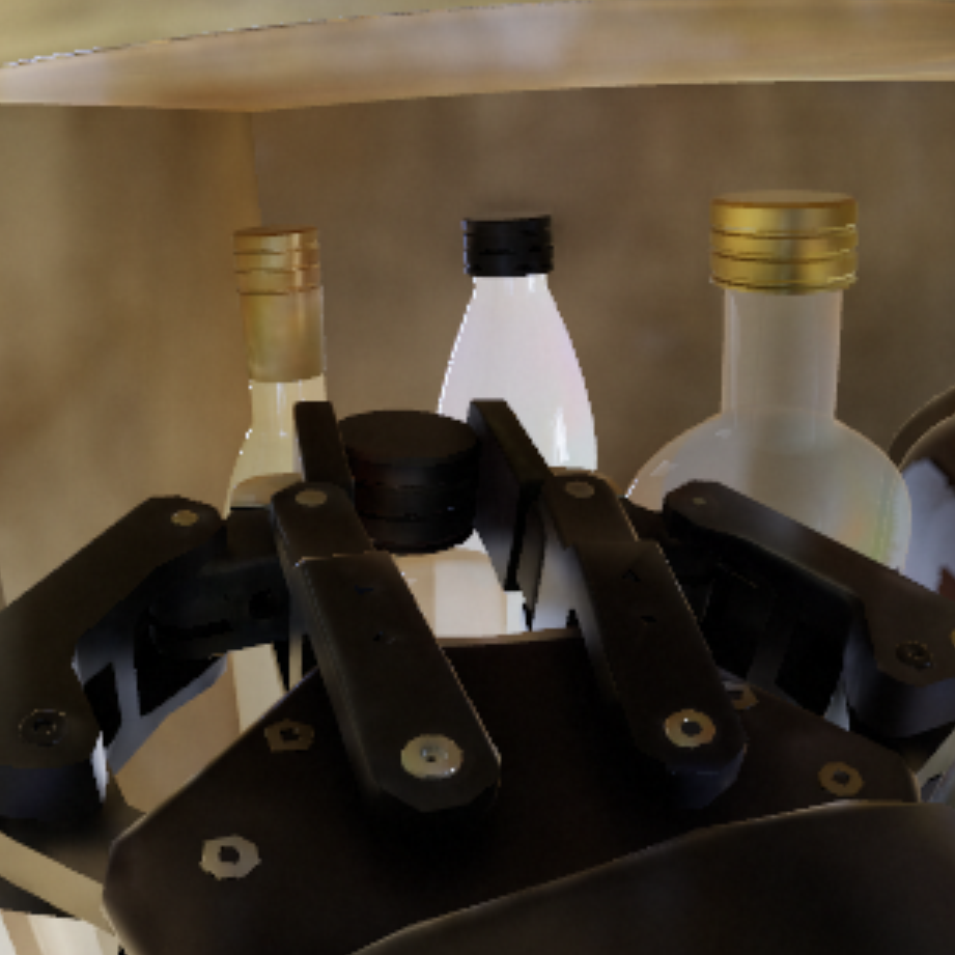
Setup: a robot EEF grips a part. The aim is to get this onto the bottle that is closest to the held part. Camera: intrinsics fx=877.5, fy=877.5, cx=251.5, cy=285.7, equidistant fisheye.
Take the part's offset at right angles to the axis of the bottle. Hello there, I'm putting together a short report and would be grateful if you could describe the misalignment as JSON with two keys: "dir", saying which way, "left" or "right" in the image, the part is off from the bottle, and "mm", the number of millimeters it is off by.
{"dir": "left", "mm": 9}

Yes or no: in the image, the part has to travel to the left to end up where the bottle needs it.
No

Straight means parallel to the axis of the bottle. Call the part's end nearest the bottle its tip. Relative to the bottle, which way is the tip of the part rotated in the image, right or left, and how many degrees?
Left, 5 degrees

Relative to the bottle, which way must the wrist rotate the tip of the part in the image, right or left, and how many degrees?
Right, 5 degrees
